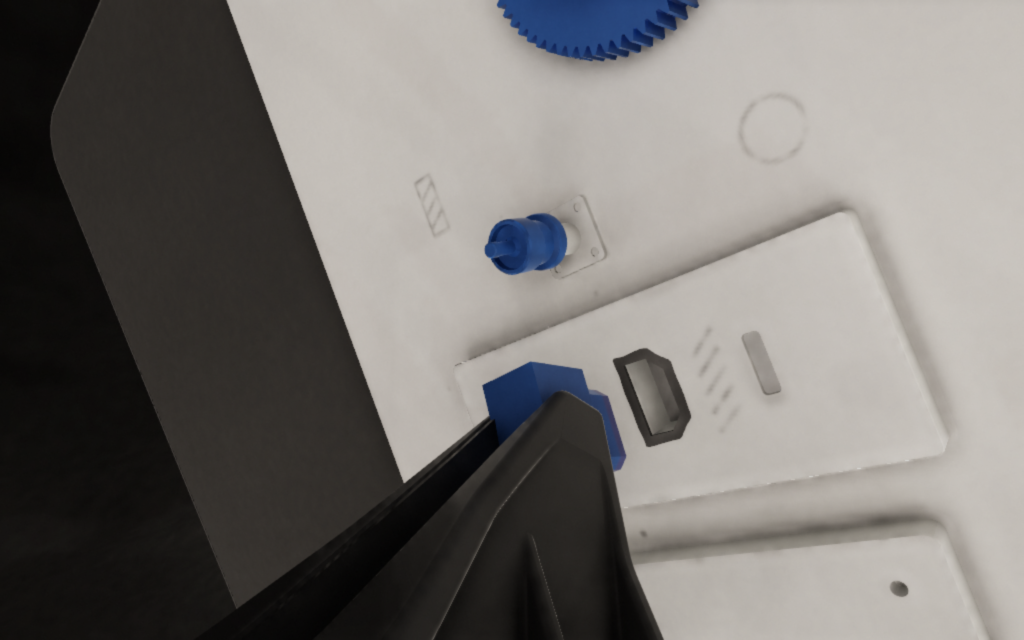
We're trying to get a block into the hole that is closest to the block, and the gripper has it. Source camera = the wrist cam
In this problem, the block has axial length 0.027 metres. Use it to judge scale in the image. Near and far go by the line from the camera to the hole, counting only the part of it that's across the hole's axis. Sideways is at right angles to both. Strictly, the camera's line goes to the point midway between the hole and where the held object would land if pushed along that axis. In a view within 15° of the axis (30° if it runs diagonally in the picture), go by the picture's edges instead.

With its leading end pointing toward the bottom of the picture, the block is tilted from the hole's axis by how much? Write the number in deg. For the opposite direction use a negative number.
+16
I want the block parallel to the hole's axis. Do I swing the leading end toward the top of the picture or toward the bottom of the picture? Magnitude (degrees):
Up, 16°
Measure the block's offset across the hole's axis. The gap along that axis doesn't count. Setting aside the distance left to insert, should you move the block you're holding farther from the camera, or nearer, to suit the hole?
Farther
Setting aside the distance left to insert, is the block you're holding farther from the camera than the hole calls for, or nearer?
Nearer
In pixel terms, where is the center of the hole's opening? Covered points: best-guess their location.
(654, 396)
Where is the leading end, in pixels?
(601, 432)
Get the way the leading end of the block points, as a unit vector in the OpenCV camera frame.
[0.62, 0.14, 0.77]
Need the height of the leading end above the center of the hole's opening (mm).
31.7 mm
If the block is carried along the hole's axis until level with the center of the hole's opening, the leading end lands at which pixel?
(667, 390)
